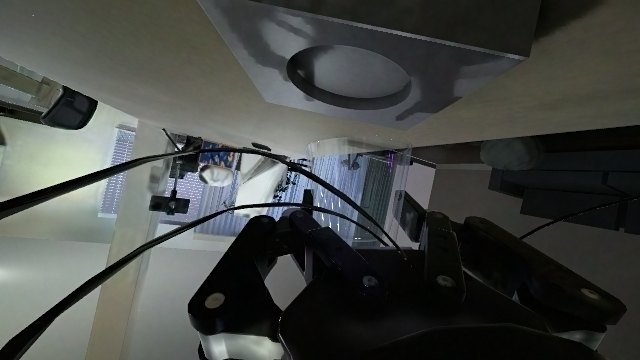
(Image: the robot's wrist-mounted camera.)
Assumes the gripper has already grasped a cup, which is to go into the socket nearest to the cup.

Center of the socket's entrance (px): [346, 86]
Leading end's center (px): [356, 148]
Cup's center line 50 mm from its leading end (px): [355, 217]
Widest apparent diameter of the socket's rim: 127 px
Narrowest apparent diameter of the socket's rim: 62 px
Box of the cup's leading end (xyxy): [305, 134, 412, 158]
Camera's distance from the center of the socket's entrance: 15.0 cm
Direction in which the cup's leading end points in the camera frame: [0.02, -1.00, 0.07]
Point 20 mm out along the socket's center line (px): [340, 116]
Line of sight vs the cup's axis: 77°
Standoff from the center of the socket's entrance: 34 mm
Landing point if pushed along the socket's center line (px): [366, 103]
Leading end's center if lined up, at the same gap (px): [335, 138]
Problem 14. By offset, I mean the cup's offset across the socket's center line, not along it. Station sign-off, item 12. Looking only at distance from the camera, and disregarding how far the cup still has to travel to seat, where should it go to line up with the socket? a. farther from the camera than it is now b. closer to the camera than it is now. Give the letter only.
b
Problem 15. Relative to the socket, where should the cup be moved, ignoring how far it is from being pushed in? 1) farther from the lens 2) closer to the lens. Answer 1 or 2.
2
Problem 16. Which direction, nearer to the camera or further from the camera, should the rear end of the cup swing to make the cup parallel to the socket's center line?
Further
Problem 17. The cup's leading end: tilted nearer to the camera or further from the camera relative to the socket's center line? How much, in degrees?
Further, 3°
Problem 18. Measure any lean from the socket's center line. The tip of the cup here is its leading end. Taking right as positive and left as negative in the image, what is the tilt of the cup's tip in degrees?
-11°
